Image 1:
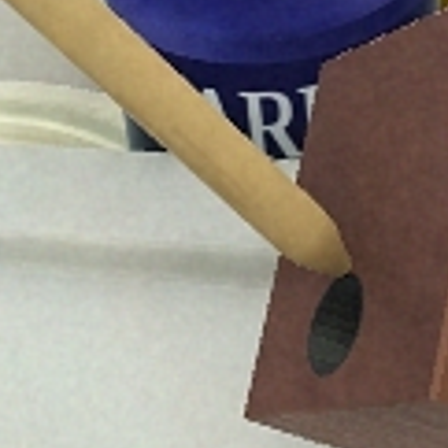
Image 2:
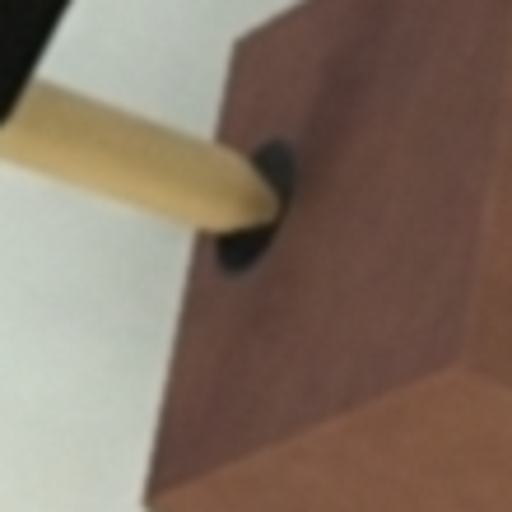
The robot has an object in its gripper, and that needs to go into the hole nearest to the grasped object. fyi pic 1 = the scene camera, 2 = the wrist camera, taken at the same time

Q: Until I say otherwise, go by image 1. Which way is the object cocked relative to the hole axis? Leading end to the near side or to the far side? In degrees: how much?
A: 7° to the far side

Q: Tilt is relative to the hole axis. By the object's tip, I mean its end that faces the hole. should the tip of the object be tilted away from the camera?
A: no

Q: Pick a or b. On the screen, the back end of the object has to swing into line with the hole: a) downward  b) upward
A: a

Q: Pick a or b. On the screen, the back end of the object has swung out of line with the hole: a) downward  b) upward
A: b

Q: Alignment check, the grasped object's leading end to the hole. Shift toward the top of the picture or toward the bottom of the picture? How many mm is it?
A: 5.0 mm down

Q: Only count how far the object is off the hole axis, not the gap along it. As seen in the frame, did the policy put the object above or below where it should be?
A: Above
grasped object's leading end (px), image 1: [343, 269]
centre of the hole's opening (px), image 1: [335, 324]
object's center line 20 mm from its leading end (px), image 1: [198, 134]
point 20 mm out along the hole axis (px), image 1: [143, 258]
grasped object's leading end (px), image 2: [268, 208]
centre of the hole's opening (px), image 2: [254, 208]
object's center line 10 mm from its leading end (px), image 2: [166, 171]
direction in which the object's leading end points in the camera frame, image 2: [0.67, 0.28, 0.69]
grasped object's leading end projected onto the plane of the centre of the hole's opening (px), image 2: [285, 215]
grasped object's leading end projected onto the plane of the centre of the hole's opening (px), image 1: [355, 274]

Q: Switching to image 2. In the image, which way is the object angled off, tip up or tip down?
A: Tip up

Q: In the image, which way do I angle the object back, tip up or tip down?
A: Tip down

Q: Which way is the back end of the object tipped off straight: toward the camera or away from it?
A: The back end is tipped toward the camera.

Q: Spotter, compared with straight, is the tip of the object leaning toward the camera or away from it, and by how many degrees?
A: Away from the camera, 21°
